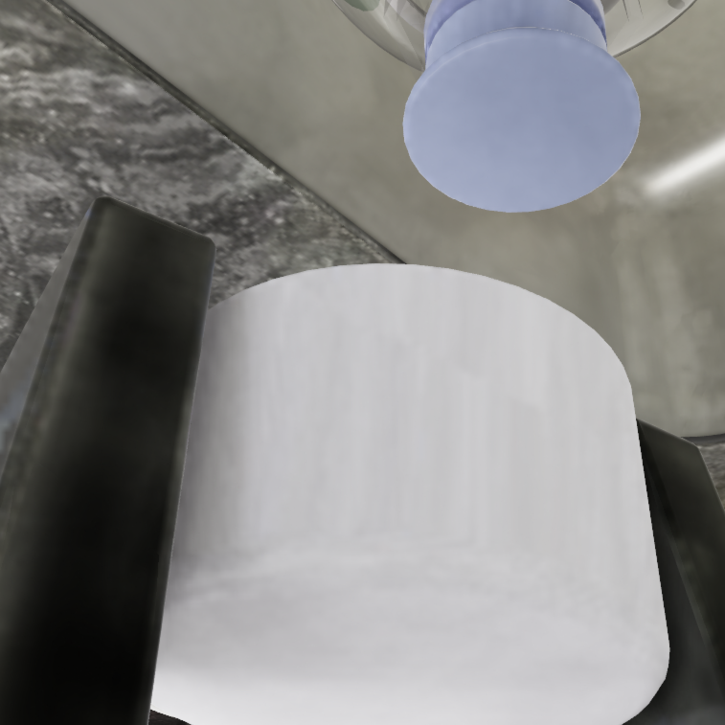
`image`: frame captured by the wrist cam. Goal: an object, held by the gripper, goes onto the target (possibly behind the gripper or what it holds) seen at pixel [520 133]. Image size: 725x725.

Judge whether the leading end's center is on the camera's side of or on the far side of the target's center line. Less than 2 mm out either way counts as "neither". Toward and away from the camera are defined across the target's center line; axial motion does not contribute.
neither
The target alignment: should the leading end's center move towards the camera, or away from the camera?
Towards
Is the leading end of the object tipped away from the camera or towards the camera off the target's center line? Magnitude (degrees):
Away, 1.0 degrees
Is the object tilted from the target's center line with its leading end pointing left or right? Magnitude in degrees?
Left, 0.7 degrees
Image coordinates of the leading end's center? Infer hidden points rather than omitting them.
(393, 416)
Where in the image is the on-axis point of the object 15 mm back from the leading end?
(384, 639)
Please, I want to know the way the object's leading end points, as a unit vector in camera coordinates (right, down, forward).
[0.04, -0.73, 0.69]
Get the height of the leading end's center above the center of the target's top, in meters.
0.028 m
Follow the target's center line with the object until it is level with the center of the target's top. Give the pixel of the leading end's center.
(408, 142)
